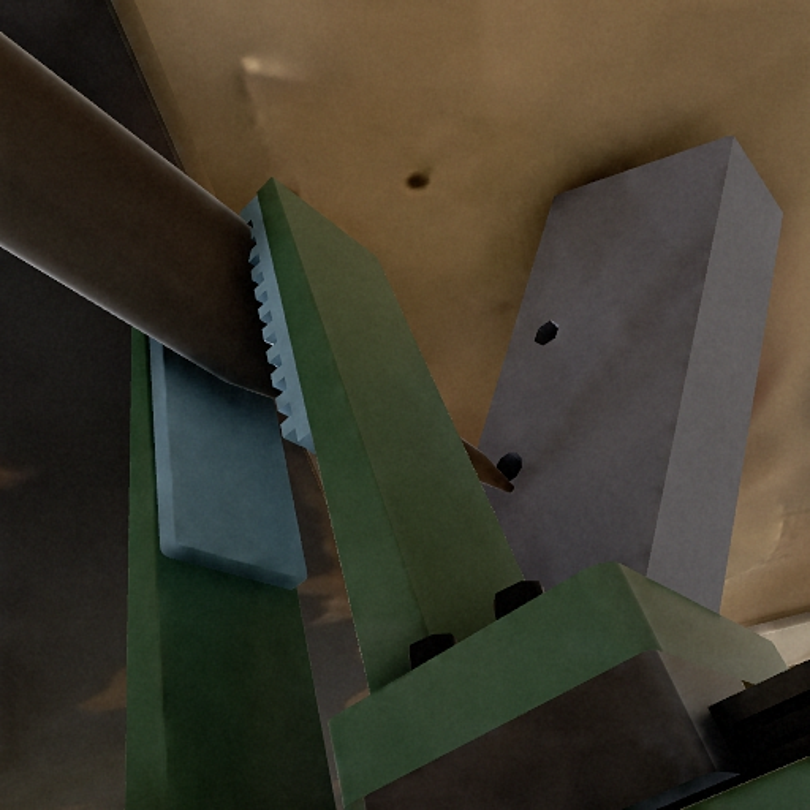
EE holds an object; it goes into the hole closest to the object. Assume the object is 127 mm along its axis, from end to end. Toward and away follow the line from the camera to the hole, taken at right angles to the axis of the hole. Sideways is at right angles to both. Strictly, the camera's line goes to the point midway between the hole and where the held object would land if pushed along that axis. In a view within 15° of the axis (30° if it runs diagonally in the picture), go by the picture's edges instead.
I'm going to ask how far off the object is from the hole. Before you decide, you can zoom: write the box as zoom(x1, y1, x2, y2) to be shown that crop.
zoom(420, 410, 580, 570)
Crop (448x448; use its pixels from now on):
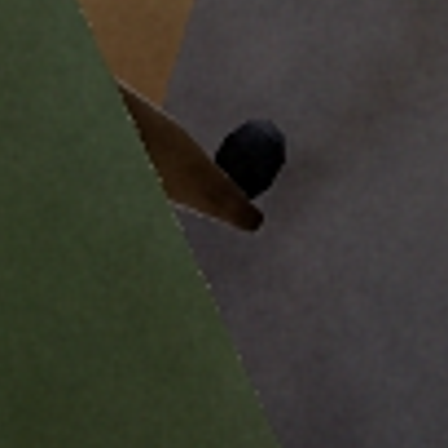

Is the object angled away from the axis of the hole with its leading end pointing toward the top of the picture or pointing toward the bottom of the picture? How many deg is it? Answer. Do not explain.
0°

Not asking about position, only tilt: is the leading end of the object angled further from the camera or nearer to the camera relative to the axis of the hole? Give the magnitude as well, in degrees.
1° further

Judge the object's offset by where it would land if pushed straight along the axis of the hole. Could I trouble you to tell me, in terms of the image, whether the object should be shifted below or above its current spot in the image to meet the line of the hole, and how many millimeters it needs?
Above, 3.5 mm

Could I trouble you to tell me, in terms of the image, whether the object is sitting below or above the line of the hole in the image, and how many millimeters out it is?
Below, 3.5 mm

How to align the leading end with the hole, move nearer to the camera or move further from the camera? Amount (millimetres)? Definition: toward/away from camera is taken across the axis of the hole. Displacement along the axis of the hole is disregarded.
5.4 mm further
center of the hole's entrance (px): (247, 161)
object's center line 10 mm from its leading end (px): (171, 165)
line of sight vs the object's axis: 45°
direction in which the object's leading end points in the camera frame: [0.67, 0.47, 0.57]
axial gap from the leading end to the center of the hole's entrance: 1.2 mm
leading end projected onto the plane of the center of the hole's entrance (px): (262, 227)
